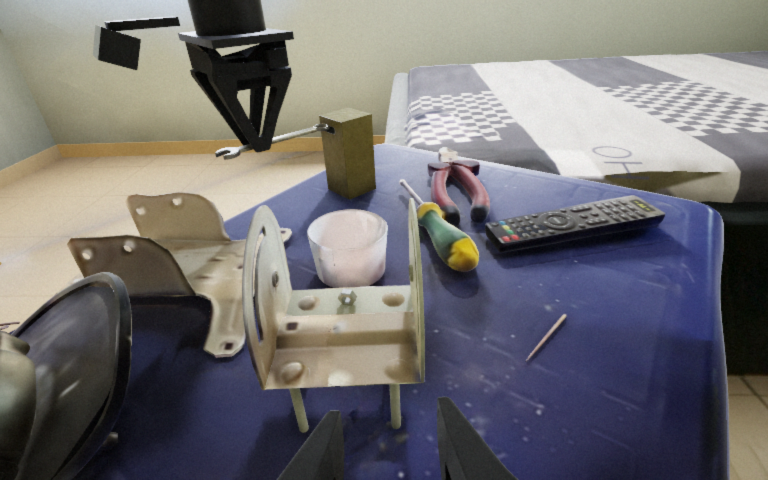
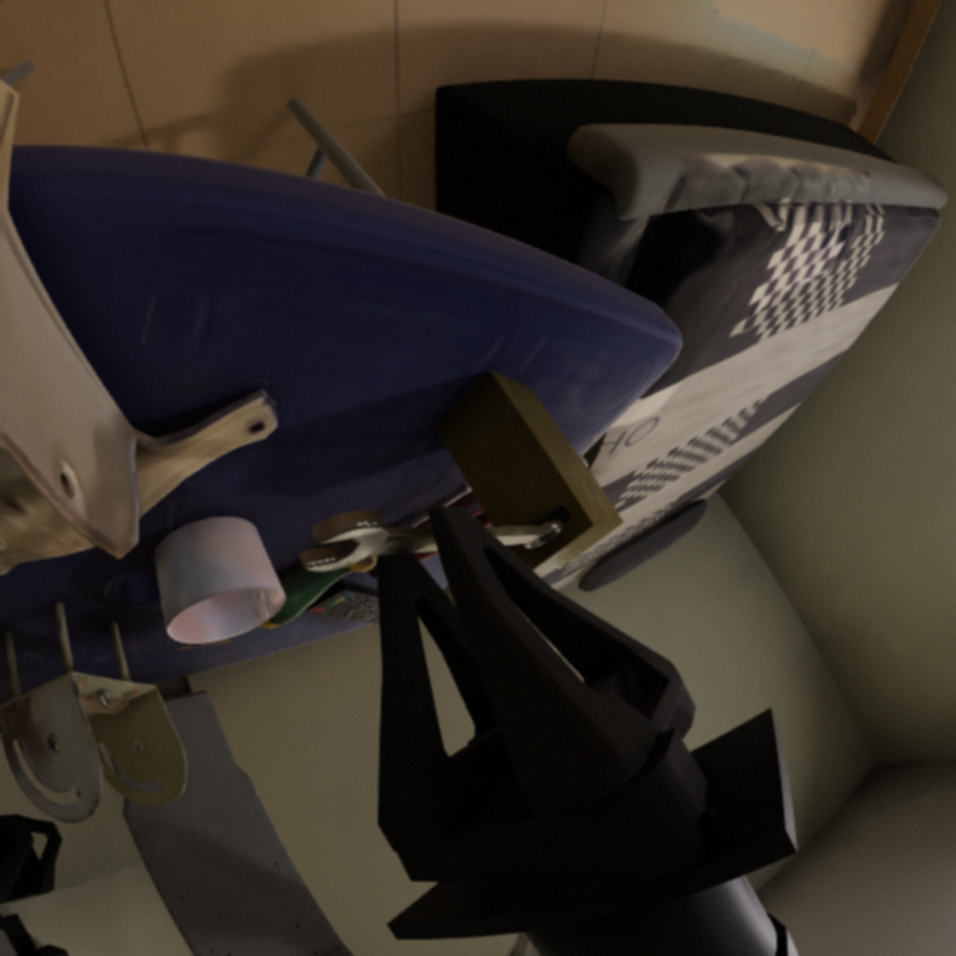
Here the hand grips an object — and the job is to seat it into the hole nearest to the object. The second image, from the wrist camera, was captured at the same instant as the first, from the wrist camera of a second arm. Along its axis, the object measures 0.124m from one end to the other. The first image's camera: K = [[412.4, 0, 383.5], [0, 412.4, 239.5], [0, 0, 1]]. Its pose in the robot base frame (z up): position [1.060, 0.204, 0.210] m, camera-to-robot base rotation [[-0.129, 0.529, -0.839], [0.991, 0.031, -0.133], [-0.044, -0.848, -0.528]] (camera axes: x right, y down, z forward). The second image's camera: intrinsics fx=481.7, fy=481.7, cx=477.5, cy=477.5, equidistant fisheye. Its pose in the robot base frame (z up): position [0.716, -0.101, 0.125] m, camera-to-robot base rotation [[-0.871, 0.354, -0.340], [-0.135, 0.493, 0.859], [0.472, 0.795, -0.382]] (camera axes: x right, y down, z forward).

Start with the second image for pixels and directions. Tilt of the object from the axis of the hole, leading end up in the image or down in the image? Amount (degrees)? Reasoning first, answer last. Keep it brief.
Leading end at [552, 533]
50 mm back along its center line: [489, 537]
If it were straight, that would be at [487, 539]
The difference has a component of 2.3 px up in the image
At about 2.96 px/mm, that's 2.3 / 2.96 = 0.8 mm
Its rear end leans asin(0.8 / 50) = 1° that way, so its leading end points down in the image
Final answer: down, 1°
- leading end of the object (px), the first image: [328, 125]
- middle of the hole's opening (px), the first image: [328, 129]
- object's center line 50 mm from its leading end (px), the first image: [287, 136]
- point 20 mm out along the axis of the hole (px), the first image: [313, 133]
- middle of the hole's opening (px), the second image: [548, 524]
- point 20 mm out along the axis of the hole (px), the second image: [526, 525]
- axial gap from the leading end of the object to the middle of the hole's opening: 0.6 mm
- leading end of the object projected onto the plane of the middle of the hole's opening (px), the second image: [553, 533]
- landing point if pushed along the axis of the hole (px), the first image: [328, 125]
